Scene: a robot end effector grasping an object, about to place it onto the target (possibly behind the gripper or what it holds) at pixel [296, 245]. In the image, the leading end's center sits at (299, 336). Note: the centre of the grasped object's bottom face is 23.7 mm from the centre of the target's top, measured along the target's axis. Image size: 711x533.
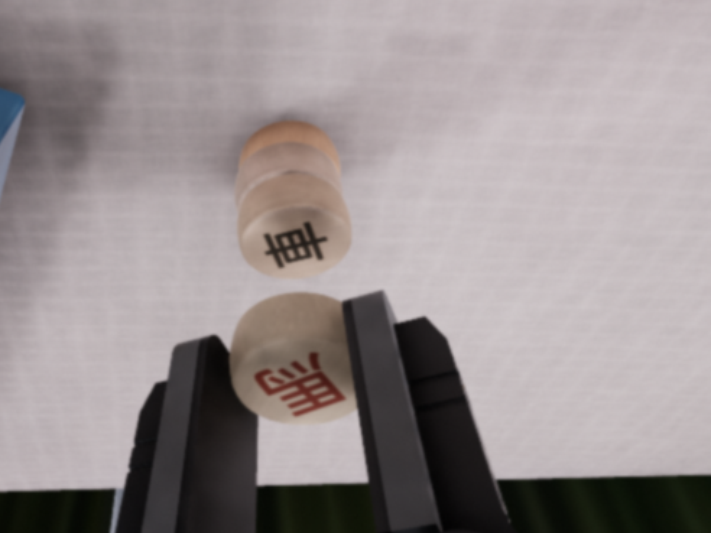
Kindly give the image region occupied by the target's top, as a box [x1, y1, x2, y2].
[239, 206, 352, 281]
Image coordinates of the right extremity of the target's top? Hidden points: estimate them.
(353, 239)
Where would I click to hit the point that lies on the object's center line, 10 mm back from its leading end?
(302, 383)
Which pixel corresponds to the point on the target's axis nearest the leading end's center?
(308, 342)
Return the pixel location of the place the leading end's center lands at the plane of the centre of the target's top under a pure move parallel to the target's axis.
(288, 239)
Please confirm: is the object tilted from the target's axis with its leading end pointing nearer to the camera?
no
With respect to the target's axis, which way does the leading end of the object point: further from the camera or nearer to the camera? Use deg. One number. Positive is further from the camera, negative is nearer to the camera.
+8
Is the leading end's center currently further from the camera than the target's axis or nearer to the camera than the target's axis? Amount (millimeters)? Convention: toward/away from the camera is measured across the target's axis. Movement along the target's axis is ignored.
2.3 mm nearer
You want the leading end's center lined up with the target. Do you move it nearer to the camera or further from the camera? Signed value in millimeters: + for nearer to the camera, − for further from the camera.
-2.3
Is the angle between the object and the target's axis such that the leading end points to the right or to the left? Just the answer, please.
right
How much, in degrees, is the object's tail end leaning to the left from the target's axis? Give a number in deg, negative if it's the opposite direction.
+3
